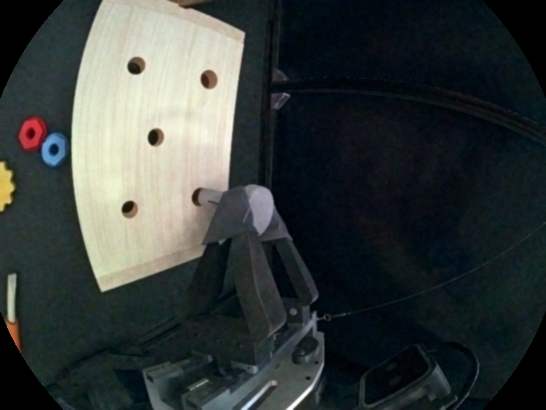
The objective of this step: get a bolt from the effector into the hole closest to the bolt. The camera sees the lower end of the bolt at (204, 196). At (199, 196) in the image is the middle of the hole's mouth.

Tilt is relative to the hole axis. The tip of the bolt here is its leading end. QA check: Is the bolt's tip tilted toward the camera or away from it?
The tip is tilted 4.9° toward the camera.
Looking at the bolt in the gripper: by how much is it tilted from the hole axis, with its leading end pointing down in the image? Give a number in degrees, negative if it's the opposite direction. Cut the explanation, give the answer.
4.6
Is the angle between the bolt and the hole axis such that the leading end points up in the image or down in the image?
Down
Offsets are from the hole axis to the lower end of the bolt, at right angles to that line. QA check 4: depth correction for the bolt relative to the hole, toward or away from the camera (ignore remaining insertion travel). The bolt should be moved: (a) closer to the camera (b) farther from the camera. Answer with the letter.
a
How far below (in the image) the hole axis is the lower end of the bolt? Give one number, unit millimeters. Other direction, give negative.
-1.6
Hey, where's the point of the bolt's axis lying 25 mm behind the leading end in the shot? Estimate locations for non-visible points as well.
(226, 203)
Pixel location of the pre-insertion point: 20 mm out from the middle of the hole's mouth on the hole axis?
(214, 203)
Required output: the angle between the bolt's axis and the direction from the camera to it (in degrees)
42.1
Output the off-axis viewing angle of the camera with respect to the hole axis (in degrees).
35.6
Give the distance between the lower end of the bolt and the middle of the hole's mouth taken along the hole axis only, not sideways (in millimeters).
4.0
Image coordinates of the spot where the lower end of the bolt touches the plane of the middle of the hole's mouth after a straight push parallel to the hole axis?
(202, 195)
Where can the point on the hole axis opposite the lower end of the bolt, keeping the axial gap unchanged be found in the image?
(202, 198)
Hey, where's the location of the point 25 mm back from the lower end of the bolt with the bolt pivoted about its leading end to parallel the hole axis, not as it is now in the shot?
(223, 205)
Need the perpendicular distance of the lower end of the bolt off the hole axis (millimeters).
2.3
